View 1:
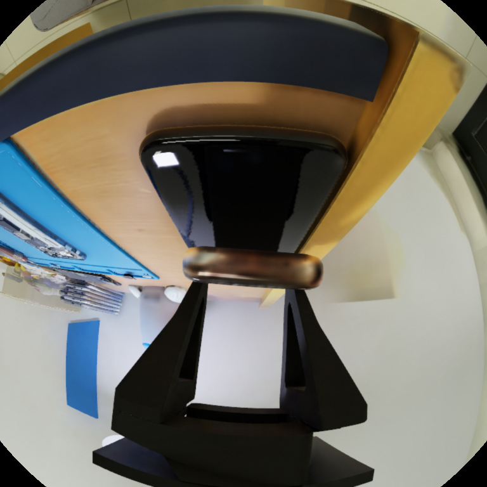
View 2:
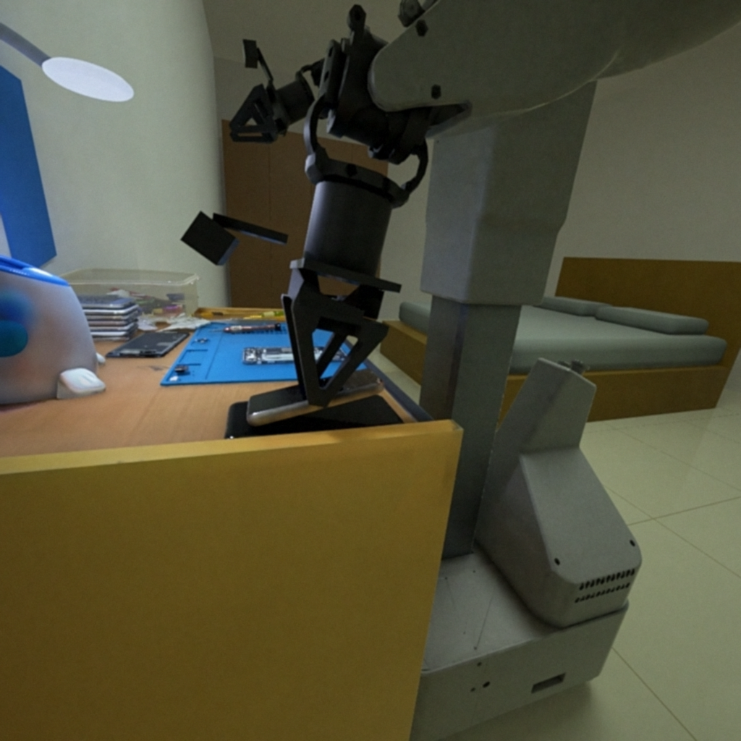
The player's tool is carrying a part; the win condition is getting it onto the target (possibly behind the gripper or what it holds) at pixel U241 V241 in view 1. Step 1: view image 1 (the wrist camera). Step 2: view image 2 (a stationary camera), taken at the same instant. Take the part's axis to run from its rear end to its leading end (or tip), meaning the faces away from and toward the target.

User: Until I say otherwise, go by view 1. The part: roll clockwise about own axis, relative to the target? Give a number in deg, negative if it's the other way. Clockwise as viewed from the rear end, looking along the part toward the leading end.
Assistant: 0.9
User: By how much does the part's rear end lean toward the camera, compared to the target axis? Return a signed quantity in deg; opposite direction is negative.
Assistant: -12.7
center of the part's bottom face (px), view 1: (248, 263)
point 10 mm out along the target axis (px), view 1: (240, 258)
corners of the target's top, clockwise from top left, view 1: (129, 145), (357, 151), (280, 274), (201, 272)
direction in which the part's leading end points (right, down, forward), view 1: [0.08, -0.98, 0.18]
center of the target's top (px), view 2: (316, 412)
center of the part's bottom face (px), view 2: (317, 400)
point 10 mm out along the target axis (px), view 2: (316, 401)
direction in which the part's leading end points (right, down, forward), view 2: [0.15, 0.93, 0.33]
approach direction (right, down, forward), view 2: [-0.07, 0.95, 0.31]
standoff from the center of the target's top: 12.9 mm
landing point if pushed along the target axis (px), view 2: (317, 414)
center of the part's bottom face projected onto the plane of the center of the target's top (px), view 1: (249, 241)
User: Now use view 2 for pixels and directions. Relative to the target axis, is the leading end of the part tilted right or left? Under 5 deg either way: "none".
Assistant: right
